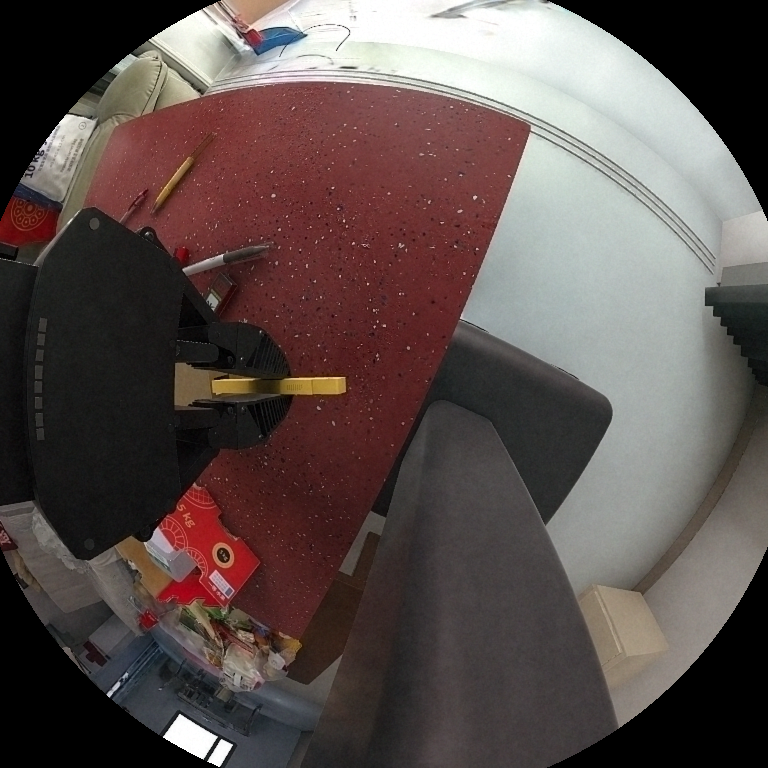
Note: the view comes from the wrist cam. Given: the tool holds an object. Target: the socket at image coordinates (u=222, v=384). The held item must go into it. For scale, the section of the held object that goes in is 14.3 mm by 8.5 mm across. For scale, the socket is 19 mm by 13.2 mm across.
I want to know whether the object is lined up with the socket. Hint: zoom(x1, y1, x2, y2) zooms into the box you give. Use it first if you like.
zoom(160, 350, 280, 470)
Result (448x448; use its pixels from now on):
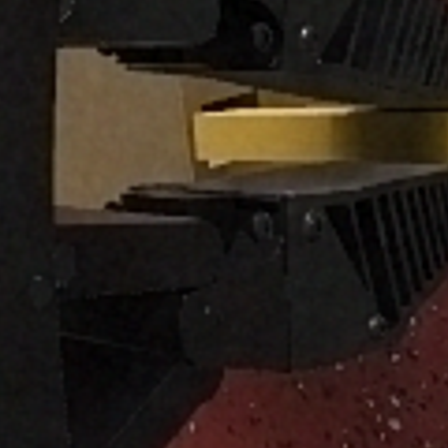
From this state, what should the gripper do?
Swing the object's back end 6° further from the camera, pivoting on its leading end. Roll it 5° anticlockwise, as seen from its back end. Move the object 12.8 mm further from the camera. Then slide it straight in.
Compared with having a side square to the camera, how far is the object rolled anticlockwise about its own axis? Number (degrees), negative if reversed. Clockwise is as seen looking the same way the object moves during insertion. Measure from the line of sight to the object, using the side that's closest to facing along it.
6
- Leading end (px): [219, 133]
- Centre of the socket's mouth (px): [233, 127]
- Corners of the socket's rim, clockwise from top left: [200, 104], [257, 89], [265, 149], [209, 168]
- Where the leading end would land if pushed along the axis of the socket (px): [193, 134]
